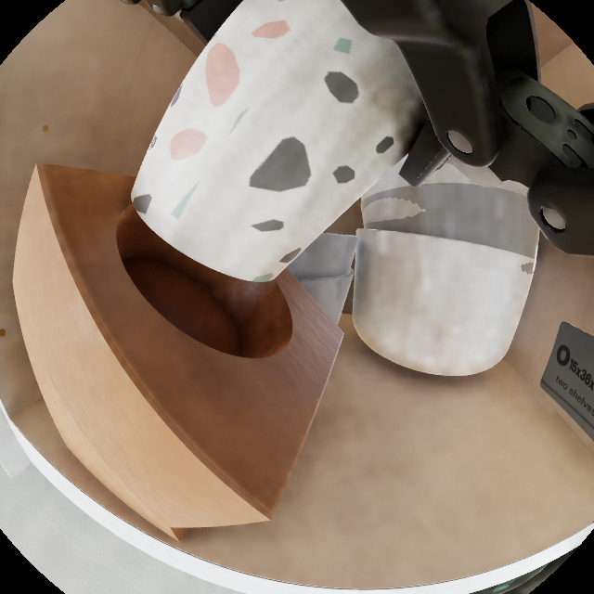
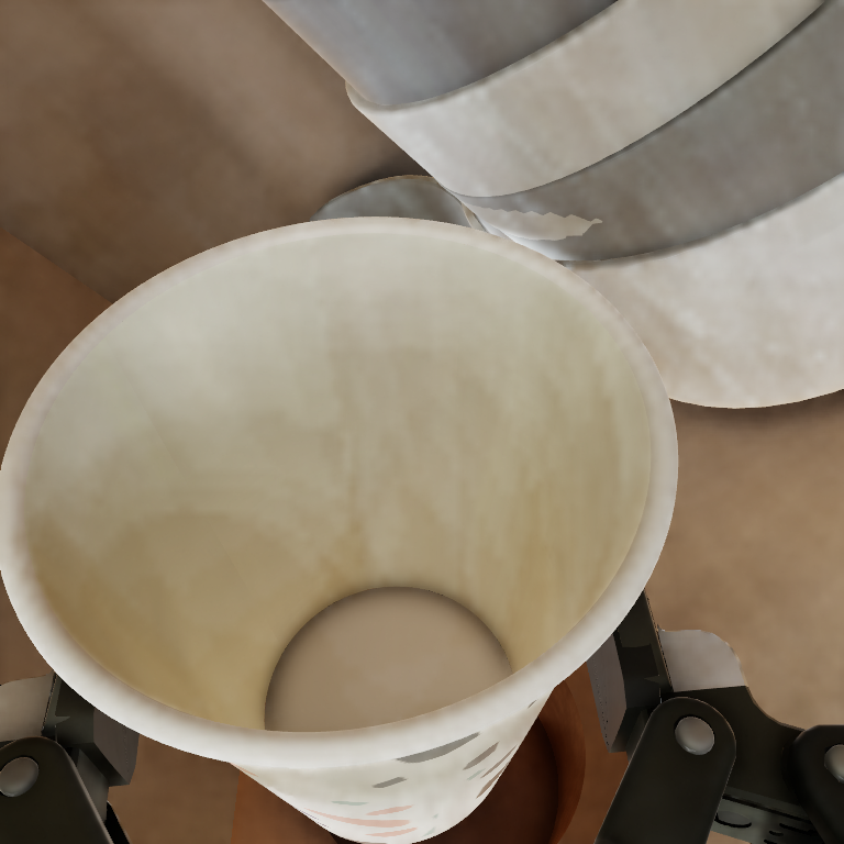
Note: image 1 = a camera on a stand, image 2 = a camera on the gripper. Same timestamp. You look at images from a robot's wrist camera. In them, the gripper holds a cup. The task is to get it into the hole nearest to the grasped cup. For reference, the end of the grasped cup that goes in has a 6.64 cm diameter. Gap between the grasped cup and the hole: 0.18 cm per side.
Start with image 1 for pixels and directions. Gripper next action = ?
Tilt the cup's tail end 6° right and 2° toward the camera, pivoting on its leading end. Move the cup 11 mm right and 9 mm toward the camera. Then slide it straight in.
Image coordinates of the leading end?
(209, 225)
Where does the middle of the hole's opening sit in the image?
(215, 266)
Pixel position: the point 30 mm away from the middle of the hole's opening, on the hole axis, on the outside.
(277, 197)
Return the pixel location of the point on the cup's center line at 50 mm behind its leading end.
(297, 107)
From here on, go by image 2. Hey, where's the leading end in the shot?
(392, 709)
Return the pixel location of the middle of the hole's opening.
(445, 734)
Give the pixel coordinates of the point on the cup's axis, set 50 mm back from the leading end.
(377, 617)
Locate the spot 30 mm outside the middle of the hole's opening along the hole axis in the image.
(460, 686)
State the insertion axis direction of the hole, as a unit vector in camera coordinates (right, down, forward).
[-0.08, 0.65, 0.75]
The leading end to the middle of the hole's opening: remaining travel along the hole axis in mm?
6 mm
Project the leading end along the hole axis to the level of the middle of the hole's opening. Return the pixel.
(390, 718)
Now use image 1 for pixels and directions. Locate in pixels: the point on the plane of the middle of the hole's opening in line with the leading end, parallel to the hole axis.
(199, 237)
